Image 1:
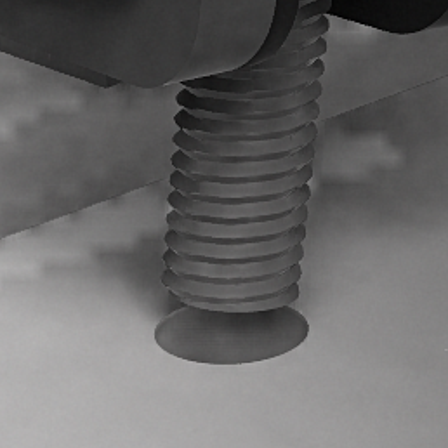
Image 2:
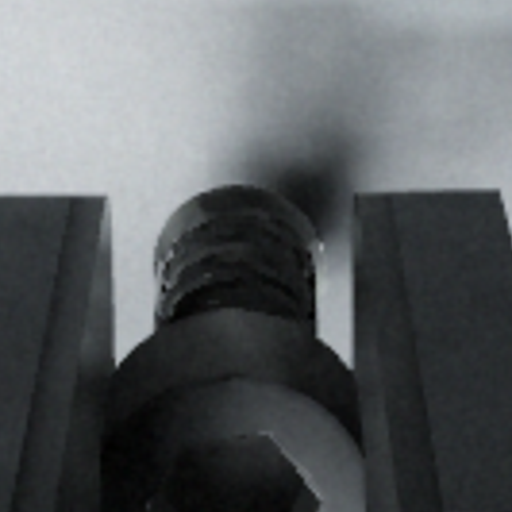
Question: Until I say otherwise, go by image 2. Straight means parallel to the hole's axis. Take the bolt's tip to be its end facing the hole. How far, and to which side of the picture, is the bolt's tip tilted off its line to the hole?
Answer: 6° to the left

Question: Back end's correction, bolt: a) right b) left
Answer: b

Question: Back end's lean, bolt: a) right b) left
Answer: a

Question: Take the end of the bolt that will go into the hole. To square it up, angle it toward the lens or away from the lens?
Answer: Toward the lens

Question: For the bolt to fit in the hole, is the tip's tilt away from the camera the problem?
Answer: Yes

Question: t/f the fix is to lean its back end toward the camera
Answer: false
